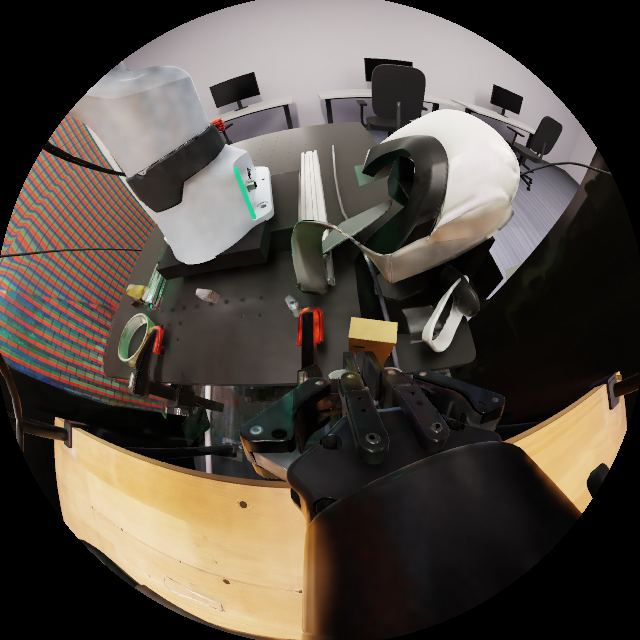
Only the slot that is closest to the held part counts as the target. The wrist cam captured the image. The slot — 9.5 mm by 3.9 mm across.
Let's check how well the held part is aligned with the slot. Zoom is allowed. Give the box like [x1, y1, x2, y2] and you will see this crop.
[310, 310, 410, 410]
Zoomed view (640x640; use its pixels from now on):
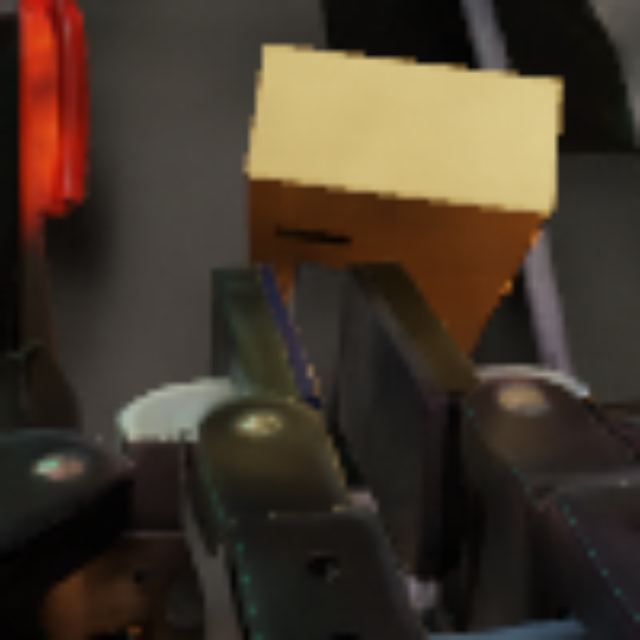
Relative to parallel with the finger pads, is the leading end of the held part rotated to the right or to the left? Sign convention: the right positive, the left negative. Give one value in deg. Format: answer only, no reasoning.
13.7
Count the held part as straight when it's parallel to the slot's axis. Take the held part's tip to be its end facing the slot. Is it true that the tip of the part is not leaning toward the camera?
No
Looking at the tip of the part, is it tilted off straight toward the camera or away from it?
Toward
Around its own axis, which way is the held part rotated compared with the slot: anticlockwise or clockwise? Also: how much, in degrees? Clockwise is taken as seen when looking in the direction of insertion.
Can't tell exactly from this view: probably between 19.0° clockwise and 28.0° anticlockwise. I'd look again from closer, or from another side.
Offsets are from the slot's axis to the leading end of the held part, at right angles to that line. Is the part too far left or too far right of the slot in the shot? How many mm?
Right, 2.3 mm
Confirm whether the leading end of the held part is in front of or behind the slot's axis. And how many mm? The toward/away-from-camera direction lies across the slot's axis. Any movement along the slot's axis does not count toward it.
Unclear from this view: probably between 7.0 mm in front and 4.0 mm behind. A closer look or another angle would help.
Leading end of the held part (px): [327, 266]
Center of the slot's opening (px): [313, 236]
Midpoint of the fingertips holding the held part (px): [304, 343]
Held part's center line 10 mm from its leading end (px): [313, 345]
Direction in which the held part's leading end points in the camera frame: [0.20, -0.96, 0.18]
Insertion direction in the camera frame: [0.19, -0.89, 0.41]
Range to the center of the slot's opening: 18.3 cm
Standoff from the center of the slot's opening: 4.2 mm
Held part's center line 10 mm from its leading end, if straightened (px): [317, 343]
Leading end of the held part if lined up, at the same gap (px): [309, 268]
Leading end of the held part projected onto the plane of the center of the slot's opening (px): [332, 234]
